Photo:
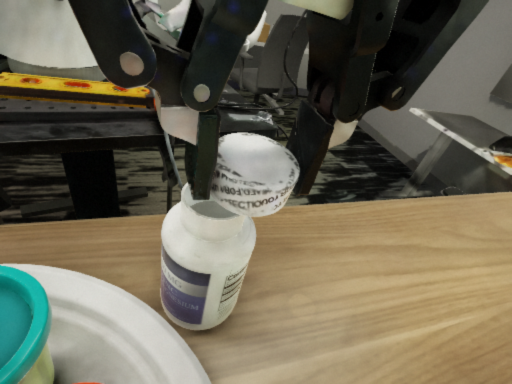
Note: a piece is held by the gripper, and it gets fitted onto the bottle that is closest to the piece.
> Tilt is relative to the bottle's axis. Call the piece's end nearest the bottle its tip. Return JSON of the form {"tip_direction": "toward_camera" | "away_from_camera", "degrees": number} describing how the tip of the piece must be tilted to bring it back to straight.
{"tip_direction": "toward_camera", "degrees": 5}

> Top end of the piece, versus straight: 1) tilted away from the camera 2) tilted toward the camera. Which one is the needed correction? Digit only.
1

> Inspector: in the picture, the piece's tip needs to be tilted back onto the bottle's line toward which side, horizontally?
Right

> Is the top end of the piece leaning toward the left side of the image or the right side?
Right side

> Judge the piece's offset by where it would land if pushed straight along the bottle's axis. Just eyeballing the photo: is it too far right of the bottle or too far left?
It's too far right.

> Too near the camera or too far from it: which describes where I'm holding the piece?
Too far from it.

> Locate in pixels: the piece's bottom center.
[246, 187]

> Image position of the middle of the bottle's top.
[216, 195]

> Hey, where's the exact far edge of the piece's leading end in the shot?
[250, 162]

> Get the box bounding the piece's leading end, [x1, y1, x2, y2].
[205, 161, 285, 218]

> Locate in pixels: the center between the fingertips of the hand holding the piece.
[246, 185]

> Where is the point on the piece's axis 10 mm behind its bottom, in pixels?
[252, 170]

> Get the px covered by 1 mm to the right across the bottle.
2.3

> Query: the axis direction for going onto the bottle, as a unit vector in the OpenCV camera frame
[-0.21, 0.77, 0.61]

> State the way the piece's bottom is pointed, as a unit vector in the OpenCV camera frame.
[-0.25, 0.71, 0.66]

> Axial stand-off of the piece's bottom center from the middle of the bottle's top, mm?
3.7 mm

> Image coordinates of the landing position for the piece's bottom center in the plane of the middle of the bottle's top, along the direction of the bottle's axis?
[245, 193]
